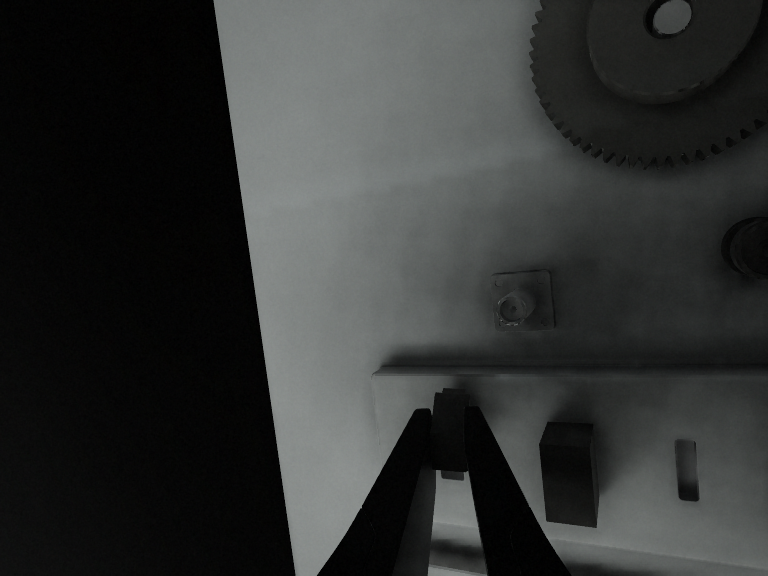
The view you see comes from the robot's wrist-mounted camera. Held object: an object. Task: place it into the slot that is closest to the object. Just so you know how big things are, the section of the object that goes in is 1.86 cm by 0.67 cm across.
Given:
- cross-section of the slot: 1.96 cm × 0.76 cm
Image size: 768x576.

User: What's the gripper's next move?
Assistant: Tilt the object's rear end 14° left and 3° down in the image, pivoting on its leading end. Twist it 6° counterclockwise, as seen from its rear end. Move the object 2.2 mm left and 12.0 mm down in the image. Then guide it straight in.

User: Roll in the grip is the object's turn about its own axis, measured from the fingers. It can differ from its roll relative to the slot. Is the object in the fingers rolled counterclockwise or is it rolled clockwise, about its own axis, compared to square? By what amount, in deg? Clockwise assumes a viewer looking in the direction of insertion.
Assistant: clockwise, 6°
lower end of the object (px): (454, 418)
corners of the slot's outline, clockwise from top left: (434, 419), (457, 420), (464, 480), (441, 478)
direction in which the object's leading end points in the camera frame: [0.19, -0.09, 0.98]
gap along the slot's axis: 3.0 mm
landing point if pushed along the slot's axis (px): (456, 414)
